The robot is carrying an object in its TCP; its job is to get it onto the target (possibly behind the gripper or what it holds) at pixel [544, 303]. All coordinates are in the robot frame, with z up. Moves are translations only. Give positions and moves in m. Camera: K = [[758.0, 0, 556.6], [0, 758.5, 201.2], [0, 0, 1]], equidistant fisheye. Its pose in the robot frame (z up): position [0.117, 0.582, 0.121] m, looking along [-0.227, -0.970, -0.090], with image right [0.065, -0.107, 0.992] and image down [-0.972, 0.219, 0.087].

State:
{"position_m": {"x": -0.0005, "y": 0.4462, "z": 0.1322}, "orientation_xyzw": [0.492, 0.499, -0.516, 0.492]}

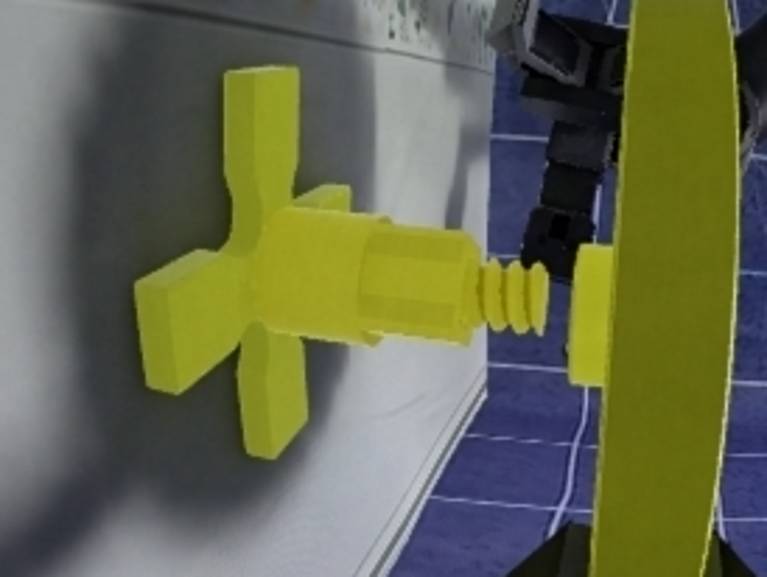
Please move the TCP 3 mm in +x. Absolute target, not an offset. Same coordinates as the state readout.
{"x": 0.0025, "y": 0.4462, "z": 0.1322}
